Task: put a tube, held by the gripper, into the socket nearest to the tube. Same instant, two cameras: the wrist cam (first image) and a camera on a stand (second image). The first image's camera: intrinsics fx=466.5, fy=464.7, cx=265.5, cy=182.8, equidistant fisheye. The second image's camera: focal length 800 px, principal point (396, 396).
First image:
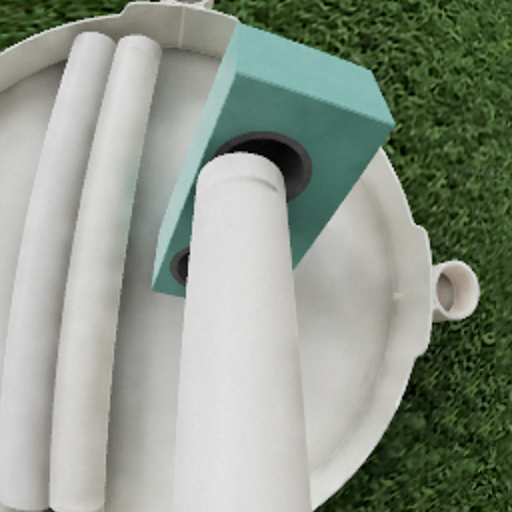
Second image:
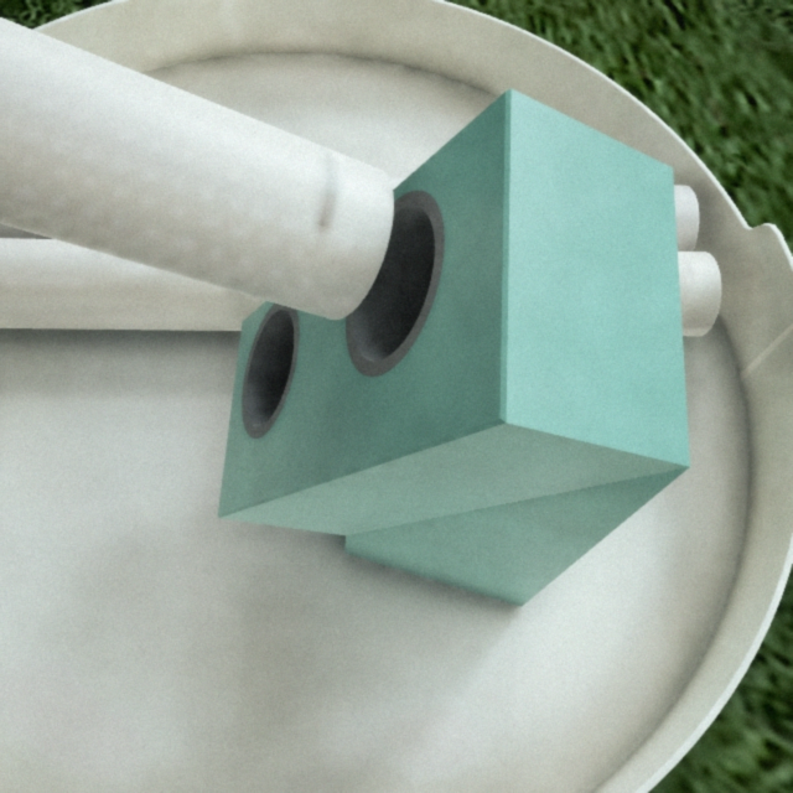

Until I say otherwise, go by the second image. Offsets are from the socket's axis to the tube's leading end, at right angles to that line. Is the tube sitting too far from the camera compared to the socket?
Yes

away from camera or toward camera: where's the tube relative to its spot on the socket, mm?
away from camera, 5.3 mm
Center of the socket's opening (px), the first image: (261, 172)
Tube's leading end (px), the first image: (240, 185)
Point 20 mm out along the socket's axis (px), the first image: (263, 213)
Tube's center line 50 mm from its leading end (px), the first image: (240, 312)
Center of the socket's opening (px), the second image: (390, 283)
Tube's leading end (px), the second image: (355, 245)
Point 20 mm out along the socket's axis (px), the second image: (294, 253)
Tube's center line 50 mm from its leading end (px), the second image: (82, 151)
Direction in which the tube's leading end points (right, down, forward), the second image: [0.86, 0.21, 0.47]
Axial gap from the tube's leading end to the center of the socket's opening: 7.0 mm
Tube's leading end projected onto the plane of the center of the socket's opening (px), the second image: (386, 256)
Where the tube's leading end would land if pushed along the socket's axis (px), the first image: (240, 172)
